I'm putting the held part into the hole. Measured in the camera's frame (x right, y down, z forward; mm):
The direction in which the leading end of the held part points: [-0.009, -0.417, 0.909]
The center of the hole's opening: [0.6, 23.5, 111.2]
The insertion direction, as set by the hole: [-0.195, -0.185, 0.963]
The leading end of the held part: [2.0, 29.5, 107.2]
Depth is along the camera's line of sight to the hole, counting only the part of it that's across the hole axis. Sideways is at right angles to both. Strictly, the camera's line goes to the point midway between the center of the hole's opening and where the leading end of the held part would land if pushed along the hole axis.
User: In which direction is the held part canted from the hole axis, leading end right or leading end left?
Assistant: right
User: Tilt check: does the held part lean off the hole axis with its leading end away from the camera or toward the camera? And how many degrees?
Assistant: 8° toward
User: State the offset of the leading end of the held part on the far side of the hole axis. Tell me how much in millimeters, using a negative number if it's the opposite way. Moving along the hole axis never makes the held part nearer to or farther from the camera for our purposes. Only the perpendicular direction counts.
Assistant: 5
